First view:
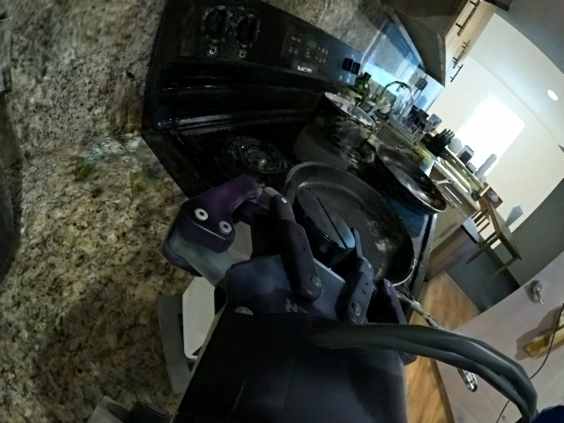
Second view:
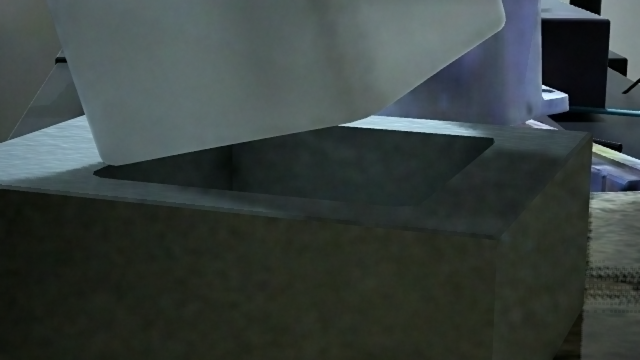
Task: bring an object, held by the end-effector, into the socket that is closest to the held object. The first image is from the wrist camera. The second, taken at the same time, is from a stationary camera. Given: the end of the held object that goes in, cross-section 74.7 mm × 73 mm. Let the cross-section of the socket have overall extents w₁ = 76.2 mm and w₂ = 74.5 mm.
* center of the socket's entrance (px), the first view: (215, 335)
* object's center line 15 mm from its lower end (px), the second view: (292, 31)
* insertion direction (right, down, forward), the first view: [-0.42, 0.65, 0.63]
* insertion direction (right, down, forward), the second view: [-0.01, 0.97, 0.23]
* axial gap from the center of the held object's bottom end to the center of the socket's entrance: 15 mm
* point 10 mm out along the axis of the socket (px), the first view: (216, 333)
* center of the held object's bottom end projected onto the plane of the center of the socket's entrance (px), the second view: (311, 159)
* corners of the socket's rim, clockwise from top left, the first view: (175, 306), (237, 300), (255, 361), (189, 374)
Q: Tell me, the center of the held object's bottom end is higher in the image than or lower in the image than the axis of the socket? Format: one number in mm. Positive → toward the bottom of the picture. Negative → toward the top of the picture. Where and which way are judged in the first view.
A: -2
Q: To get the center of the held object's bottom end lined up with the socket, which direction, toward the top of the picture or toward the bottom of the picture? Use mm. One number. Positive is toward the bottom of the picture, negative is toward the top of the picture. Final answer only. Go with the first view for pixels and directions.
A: +2
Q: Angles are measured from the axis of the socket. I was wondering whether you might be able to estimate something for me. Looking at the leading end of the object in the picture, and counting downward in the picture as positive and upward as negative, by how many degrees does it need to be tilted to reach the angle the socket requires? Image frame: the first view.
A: -12°
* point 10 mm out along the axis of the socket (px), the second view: (306, 113)
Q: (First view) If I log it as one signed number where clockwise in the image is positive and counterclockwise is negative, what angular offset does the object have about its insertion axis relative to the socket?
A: 11°
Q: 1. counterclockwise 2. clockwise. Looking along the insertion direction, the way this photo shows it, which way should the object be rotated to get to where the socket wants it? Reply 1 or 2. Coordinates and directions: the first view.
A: 1
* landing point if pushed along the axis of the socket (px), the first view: (212, 332)
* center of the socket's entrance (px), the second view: (306, 155)
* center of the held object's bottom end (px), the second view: (312, 95)
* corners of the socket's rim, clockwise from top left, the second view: (81, 176), (225, 116), (501, 138), (415, 209)
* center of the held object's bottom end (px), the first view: (214, 329)
